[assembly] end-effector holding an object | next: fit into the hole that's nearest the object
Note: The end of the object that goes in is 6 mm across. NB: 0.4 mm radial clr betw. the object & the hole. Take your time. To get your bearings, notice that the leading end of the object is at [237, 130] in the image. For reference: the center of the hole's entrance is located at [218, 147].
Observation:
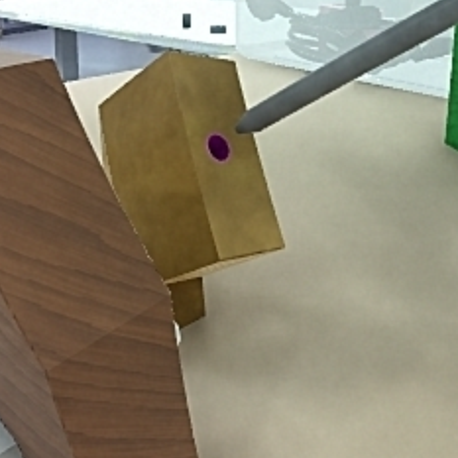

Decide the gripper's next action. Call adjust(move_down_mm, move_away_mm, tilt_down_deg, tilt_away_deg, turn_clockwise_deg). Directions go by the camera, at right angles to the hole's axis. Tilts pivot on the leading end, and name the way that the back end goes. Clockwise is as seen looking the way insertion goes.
adjust(1.5, -2.4, 1, -1, 0)
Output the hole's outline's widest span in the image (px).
27 px
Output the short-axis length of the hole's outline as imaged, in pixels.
19 px
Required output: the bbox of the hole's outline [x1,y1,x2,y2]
[208, 134, 229, 160]
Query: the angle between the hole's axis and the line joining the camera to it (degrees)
46 deg
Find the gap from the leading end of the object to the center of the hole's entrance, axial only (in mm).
6.3 mm
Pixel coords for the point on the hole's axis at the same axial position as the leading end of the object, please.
[234, 138]
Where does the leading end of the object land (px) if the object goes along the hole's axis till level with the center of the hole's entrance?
[221, 139]
